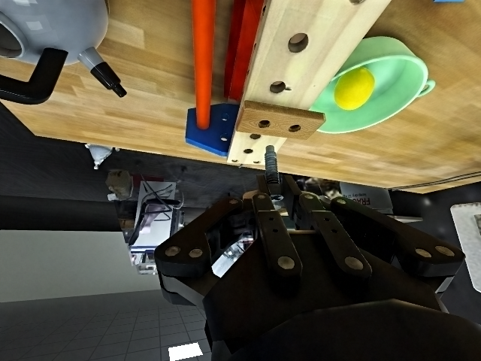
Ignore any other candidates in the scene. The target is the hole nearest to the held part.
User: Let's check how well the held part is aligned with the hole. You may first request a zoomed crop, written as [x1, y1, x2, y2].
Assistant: [210, 90, 310, 190]
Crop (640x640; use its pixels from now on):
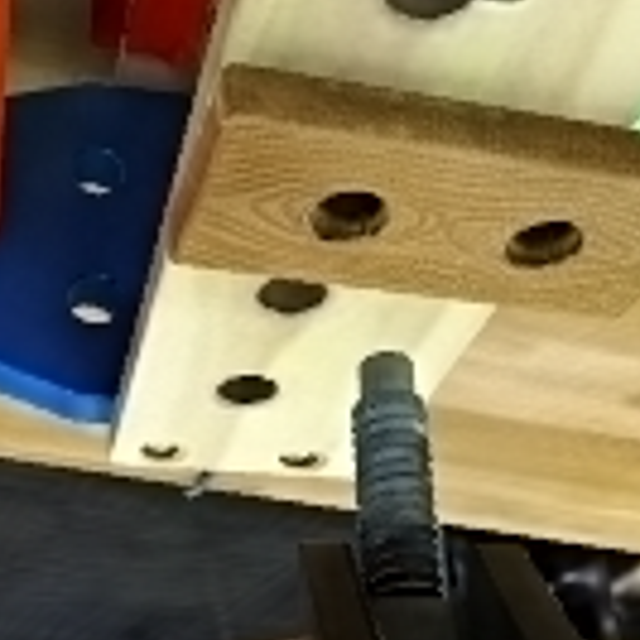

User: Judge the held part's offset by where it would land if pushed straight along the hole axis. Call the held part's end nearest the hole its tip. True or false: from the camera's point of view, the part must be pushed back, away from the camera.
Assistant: True

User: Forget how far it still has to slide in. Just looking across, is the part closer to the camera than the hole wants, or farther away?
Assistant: closer

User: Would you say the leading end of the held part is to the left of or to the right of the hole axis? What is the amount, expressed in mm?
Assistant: Right, 4.0 mm

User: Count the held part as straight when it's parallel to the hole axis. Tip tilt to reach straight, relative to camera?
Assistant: 5° toward the camera.

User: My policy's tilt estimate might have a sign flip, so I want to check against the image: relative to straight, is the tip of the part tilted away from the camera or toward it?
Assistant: The tip is tilted away from the camera.

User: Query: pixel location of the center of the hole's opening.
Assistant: [349, 217]

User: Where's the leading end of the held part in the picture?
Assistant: [385, 365]

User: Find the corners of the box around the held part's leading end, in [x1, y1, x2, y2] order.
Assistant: [357, 349, 413, 380]

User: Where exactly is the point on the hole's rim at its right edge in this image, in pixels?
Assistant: [389, 213]

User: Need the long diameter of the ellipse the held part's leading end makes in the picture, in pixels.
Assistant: 56 px

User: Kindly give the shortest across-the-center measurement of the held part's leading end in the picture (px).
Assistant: 31 px

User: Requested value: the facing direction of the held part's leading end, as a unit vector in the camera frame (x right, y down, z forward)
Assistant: [0.00, -0.91, 0.42]

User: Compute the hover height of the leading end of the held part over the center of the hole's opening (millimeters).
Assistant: 33.1 mm

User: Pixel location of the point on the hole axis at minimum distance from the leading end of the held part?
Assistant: [361, 394]

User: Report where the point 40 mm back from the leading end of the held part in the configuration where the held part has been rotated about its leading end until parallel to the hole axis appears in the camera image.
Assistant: [404, 616]

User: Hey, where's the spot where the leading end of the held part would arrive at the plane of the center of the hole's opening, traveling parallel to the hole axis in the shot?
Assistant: [371, 183]
